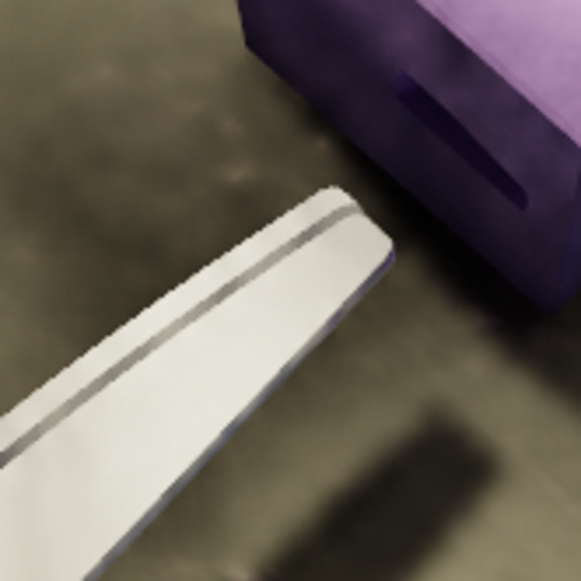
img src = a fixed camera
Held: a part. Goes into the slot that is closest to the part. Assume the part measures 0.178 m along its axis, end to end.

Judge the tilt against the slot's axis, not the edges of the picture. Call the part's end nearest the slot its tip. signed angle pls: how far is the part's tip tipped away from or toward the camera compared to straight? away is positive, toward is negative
+3°

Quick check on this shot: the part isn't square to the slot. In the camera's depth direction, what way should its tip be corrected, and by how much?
Toward the camera, 3°

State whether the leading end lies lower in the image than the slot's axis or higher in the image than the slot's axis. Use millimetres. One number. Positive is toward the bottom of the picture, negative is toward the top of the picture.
-0.5

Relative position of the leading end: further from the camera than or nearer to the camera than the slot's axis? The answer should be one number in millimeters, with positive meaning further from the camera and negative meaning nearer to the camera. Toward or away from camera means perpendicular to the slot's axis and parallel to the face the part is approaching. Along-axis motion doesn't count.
0.5

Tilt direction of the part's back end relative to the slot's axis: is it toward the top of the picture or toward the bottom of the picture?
Up

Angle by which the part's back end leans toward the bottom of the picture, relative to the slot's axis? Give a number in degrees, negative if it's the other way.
-2

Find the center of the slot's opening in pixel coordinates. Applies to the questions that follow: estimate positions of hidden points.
(461, 140)

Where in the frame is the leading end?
(365, 219)

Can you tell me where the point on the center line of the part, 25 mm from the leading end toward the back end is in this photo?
(97, 449)

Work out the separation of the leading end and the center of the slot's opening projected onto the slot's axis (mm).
9.5 mm

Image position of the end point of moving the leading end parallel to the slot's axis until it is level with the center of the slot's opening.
(455, 136)

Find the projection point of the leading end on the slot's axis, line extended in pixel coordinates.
(371, 223)

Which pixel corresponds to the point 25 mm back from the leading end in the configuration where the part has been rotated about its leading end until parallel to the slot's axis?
(104, 458)
